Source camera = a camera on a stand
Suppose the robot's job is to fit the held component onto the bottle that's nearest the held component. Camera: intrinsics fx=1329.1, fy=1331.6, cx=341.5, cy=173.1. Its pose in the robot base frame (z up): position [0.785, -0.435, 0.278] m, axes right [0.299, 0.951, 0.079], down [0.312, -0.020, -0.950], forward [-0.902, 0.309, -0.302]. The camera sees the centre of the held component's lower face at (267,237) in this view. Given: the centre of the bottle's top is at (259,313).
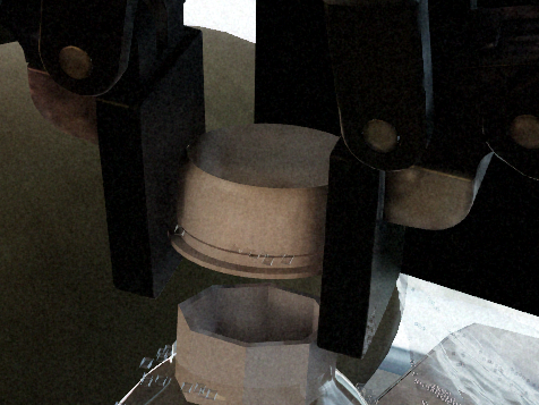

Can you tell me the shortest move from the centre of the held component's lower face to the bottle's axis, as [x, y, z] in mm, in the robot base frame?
[4.8, -1.8, 0.0]
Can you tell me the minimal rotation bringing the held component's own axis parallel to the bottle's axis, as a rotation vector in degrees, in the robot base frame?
[-2, -4, 0]
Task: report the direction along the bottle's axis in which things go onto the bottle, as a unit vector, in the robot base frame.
[0.00, 0.00, -1.00]
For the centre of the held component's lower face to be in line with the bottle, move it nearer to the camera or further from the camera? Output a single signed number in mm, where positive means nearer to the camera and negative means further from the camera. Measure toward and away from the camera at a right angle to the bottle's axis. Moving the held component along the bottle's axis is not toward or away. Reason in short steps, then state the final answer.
Bottom at (267,237), bottle at (259,313)
Gap along the axis ≈ 10.6 mm
Pushed straight on, it lands at (262,300)
Its miss has a component of 13.3 px further from the camera
Scale that way ≈ 2.59 px/mm
Offset = 13.3 / 2.59 = 5.1 mm
Final answer: 5.1
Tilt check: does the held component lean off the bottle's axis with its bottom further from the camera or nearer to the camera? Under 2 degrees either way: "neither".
Further
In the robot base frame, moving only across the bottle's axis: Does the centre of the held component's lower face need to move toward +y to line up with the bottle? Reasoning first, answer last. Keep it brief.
Move to the right ≈ -0.5 mm, along [0.27, 0.96, 0.00]
Move further from the camera ≈ -5.1 mm, along [-0.96, 0.27, 0.00]
y: -0.5 × 0.96 + -5.1 × 0.27 = -1.9 mm
Final answer: No
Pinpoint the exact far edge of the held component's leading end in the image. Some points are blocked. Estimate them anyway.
(269,197)
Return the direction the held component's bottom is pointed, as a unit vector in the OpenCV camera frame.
[-0.08, 0.92, 0.38]
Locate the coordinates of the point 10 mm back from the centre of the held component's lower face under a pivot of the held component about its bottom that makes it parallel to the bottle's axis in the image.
(271,175)
